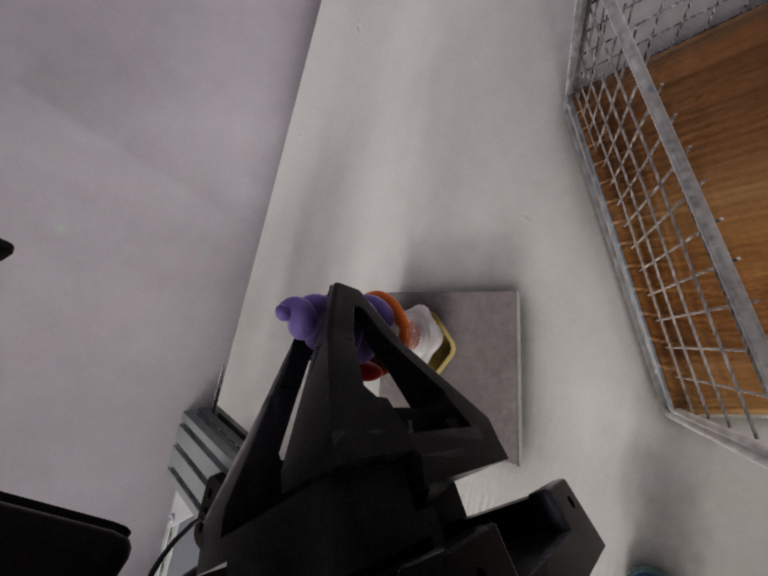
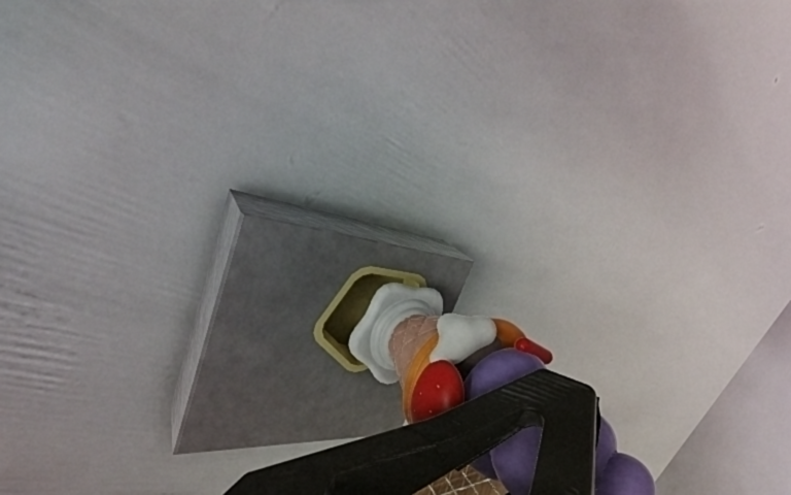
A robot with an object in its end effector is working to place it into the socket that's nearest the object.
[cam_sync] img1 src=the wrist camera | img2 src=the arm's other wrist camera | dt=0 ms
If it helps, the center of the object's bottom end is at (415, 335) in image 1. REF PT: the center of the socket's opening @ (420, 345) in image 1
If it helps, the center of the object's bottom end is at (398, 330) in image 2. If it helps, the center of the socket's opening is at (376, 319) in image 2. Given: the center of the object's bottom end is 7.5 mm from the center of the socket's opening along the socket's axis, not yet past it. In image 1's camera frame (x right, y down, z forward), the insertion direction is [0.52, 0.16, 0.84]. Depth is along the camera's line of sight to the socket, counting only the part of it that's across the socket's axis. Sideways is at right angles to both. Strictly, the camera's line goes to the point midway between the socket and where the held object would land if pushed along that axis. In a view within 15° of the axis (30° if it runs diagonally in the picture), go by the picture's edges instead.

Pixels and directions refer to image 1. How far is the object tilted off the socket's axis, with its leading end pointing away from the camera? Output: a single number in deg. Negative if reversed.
-10
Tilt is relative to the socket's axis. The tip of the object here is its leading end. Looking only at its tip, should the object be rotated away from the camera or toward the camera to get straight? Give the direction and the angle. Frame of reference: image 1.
Away from the camera, 10°
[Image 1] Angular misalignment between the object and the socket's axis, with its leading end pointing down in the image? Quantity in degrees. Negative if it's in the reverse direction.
1
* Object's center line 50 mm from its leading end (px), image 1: (364, 334)
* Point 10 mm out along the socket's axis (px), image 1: (414, 345)
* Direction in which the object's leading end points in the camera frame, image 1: [0.66, 0.15, 0.74]
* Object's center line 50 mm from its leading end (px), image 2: (484, 394)
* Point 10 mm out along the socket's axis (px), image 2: (386, 333)
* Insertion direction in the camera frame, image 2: [-0.46, -0.39, 0.80]
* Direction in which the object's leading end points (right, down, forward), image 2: [-0.51, -0.22, 0.83]
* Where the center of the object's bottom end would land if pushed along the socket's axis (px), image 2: (389, 320)
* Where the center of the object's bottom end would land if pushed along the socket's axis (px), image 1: (420, 335)
